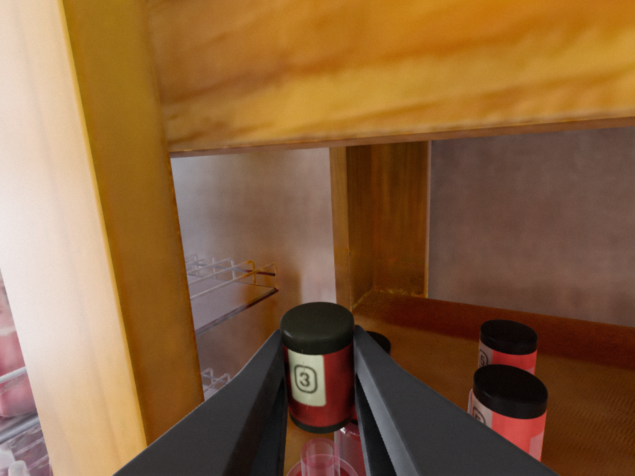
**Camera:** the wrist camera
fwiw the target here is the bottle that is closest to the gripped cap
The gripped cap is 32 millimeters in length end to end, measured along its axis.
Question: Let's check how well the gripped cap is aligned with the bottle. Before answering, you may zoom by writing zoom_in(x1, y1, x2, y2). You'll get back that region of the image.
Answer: zoom_in(210, 216, 470, 476)
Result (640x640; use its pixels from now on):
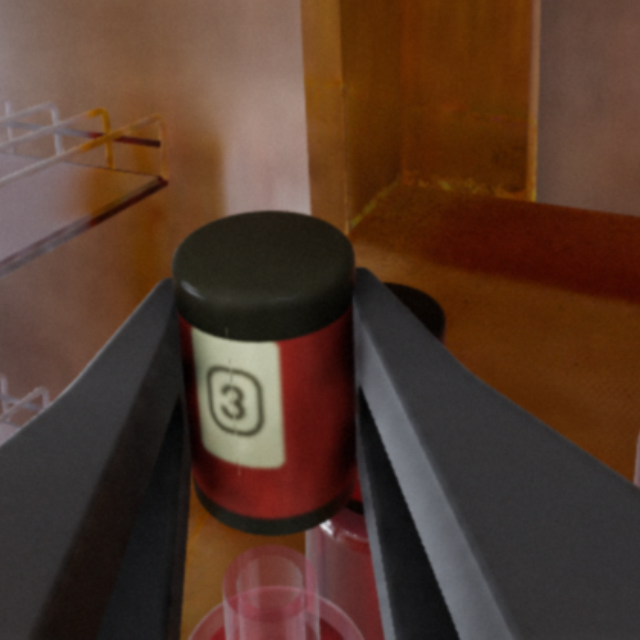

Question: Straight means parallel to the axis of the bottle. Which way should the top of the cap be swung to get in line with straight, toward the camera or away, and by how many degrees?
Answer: Away from the camera, 3°

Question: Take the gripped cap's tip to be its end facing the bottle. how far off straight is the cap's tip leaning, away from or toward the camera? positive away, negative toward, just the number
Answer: +3°

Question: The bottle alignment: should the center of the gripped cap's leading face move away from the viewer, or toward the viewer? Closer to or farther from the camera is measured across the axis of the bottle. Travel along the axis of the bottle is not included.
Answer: Away

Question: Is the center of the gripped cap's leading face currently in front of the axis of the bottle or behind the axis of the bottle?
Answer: In front

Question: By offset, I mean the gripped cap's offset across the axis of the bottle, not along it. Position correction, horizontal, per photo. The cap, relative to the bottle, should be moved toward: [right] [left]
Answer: Left

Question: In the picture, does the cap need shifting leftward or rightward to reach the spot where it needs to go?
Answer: It needs shifting leftward.

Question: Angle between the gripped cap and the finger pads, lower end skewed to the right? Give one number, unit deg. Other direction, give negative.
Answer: 0

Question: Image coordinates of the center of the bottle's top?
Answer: (269, 581)

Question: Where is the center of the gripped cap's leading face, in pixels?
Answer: (275, 468)

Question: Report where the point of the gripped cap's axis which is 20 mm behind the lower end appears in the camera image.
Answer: (267, 334)

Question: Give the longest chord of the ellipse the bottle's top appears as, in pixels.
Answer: 95

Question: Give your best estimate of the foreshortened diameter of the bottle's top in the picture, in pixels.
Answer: 77

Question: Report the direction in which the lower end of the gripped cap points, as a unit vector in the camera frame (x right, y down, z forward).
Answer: [0.05, 0.96, 0.27]

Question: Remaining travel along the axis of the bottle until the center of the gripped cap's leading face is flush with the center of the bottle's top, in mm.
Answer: 19 mm

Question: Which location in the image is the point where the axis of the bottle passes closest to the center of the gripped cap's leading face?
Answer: (263, 461)

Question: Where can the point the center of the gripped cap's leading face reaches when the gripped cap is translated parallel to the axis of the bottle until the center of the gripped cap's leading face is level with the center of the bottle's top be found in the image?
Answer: (281, 590)
